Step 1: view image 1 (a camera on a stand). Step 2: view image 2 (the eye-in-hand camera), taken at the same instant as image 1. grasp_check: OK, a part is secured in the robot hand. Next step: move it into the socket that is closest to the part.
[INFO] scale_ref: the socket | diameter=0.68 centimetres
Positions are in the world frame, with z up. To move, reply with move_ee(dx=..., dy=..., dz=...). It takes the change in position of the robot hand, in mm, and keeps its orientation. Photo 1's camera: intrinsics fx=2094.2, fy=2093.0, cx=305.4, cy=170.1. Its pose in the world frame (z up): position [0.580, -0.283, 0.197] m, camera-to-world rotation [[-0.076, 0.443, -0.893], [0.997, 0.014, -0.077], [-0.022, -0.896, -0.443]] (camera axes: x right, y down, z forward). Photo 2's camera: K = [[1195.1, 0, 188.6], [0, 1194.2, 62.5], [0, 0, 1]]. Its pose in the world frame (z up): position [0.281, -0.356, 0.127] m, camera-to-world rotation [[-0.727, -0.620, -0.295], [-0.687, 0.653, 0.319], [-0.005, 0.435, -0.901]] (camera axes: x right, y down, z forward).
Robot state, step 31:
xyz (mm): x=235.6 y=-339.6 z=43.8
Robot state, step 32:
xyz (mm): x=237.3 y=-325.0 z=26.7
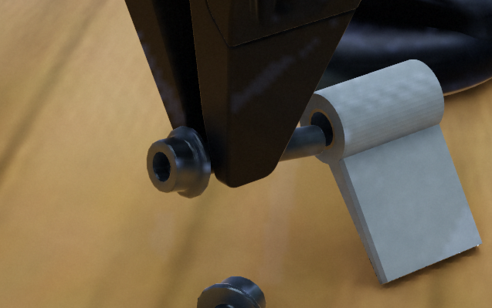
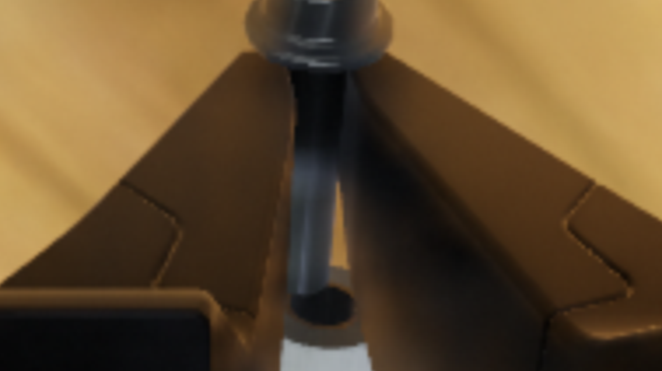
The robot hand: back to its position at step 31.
move_ee(dx=-1.7, dy=-14.6, dz=17.1)
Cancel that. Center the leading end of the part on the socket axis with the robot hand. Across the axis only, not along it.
move_ee(dx=-1.8, dy=-1.6, dz=0.4)
